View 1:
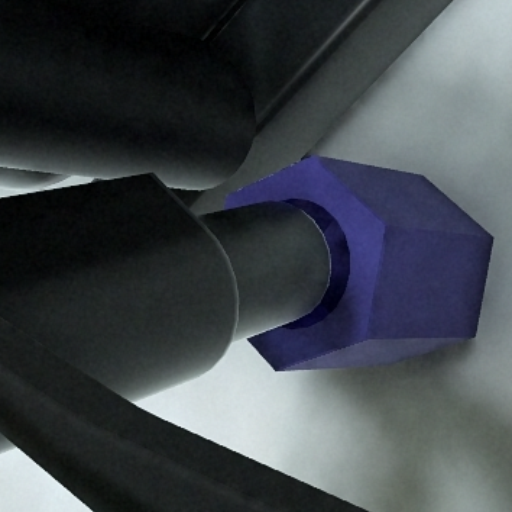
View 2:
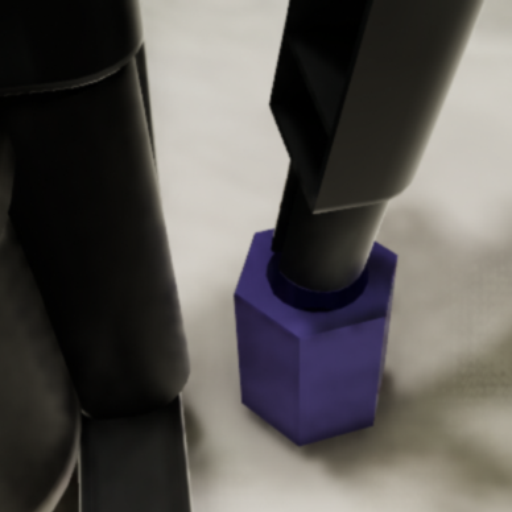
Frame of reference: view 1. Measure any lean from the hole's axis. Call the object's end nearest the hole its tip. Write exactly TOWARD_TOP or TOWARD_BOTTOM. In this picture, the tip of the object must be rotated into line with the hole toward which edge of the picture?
TOWARD_BOTTOM
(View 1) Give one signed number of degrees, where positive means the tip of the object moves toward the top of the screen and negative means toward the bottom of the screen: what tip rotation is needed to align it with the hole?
-11
